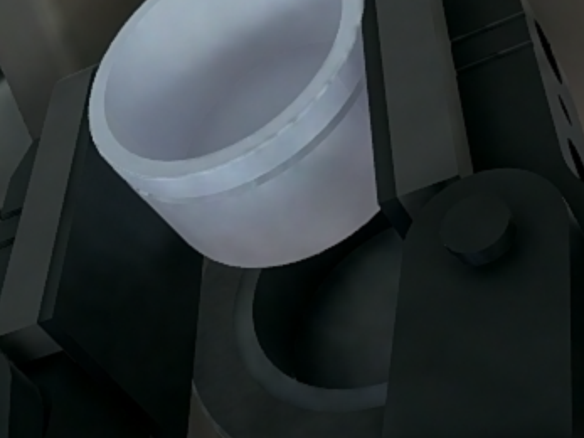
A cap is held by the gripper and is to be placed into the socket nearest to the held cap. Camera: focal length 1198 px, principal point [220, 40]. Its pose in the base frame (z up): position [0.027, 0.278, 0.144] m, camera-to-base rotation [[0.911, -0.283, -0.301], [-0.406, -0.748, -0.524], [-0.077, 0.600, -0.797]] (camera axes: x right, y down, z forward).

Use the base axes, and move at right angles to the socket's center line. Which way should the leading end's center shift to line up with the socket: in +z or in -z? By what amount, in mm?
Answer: 3 mm +z

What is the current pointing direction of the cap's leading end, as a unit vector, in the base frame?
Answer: [0.10, -0.99, -0.13]

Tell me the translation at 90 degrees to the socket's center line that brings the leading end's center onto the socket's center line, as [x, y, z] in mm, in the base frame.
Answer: [1.3, 0.1, 3.2]

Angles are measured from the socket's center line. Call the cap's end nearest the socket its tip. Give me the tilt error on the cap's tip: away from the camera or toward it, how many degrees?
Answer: Away from the camera, 7°

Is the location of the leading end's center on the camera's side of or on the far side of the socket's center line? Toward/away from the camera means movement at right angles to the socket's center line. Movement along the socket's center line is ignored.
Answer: far side

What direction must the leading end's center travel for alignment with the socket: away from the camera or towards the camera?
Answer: towards

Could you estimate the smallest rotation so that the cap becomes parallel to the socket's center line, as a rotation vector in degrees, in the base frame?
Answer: [-7, -1, 0]
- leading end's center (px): [297, 147]
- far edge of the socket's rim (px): [326, 190]
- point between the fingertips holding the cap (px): [275, 103]
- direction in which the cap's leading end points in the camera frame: [0.50, 0.63, 0.59]
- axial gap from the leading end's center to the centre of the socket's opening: 17 mm
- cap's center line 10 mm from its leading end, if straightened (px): [251, 81]
